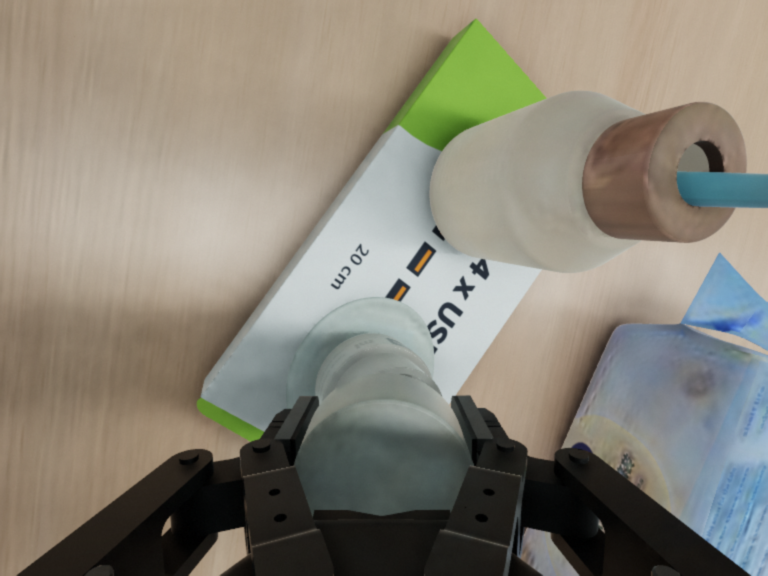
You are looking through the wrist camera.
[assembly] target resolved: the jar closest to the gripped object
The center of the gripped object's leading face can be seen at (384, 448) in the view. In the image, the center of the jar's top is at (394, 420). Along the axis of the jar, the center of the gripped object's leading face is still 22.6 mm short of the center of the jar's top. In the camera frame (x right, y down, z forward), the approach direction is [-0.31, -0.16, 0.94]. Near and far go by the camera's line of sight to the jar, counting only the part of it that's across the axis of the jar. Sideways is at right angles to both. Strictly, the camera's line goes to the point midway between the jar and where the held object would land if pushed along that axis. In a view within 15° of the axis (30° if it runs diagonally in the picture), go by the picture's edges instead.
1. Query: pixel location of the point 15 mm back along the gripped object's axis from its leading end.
(383, 473)
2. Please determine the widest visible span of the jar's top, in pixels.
113
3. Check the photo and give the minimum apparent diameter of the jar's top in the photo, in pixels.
96
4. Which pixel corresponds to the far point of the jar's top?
(421, 459)
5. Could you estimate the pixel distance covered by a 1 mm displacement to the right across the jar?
2.5
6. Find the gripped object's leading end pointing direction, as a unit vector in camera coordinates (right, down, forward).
[0.01, -0.14, 0.99]
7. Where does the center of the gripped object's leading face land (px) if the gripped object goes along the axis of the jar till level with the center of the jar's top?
(366, 418)
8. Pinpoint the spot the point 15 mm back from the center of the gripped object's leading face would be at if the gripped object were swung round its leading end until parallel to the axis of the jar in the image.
(399, 473)
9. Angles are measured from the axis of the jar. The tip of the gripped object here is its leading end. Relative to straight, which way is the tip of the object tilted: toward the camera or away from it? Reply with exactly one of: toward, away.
away
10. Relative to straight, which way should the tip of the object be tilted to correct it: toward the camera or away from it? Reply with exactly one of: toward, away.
toward
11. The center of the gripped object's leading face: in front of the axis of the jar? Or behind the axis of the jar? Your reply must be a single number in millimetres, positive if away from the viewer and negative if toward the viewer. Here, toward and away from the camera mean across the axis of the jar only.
-8.1
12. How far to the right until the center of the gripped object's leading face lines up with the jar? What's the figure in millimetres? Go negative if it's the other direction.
8.8
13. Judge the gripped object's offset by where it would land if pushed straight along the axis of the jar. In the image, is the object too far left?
Yes
